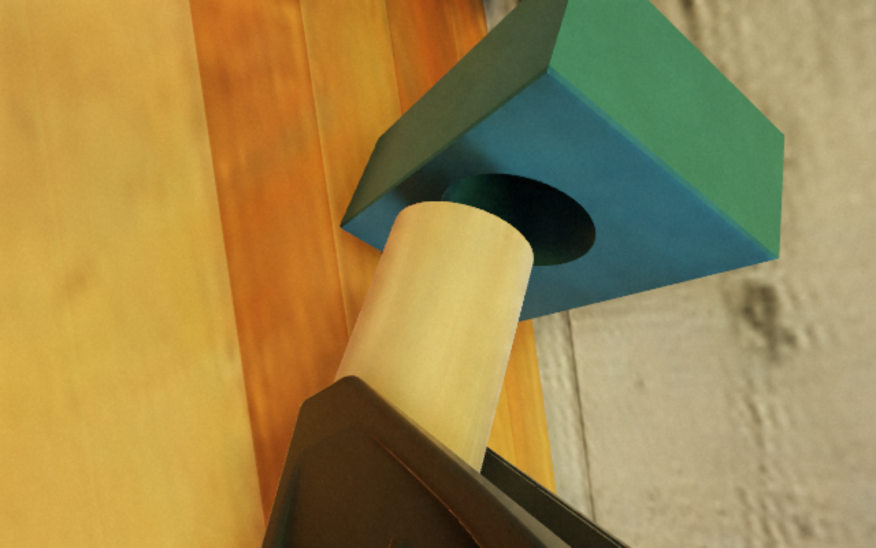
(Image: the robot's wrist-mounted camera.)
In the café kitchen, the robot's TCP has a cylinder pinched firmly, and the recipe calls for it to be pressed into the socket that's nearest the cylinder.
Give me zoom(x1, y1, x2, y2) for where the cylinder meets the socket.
zoom(300, 48, 800, 548)
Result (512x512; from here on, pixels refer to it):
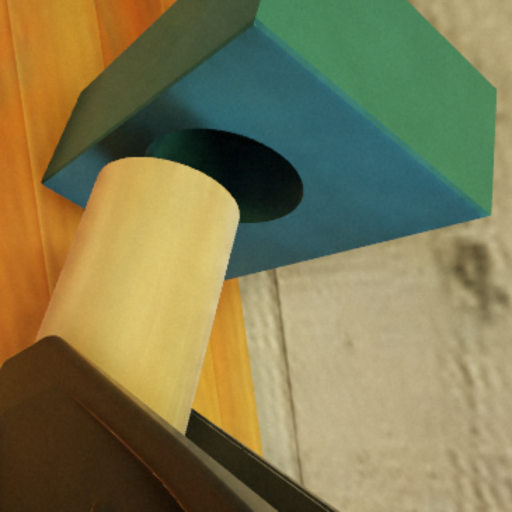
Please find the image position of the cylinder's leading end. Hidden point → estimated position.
x=167, y=198
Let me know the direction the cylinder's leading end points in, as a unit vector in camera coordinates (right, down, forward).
[0.29, -0.87, 0.41]
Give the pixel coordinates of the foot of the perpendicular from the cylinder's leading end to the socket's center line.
x=210, y=218
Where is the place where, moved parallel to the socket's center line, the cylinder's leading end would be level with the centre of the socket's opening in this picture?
x=180, y=160
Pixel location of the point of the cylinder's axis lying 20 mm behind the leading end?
x=138, y=290
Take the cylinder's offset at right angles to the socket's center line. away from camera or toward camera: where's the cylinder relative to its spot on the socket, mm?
toward camera, 3 mm
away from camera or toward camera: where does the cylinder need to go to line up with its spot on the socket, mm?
away from camera, 3 mm
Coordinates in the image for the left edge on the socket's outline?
x=144, y=157
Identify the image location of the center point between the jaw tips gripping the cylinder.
x=96, y=381
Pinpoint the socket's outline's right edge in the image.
x=299, y=204
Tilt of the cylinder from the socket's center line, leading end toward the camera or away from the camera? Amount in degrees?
1 degree toward
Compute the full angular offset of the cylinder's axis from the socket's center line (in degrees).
1
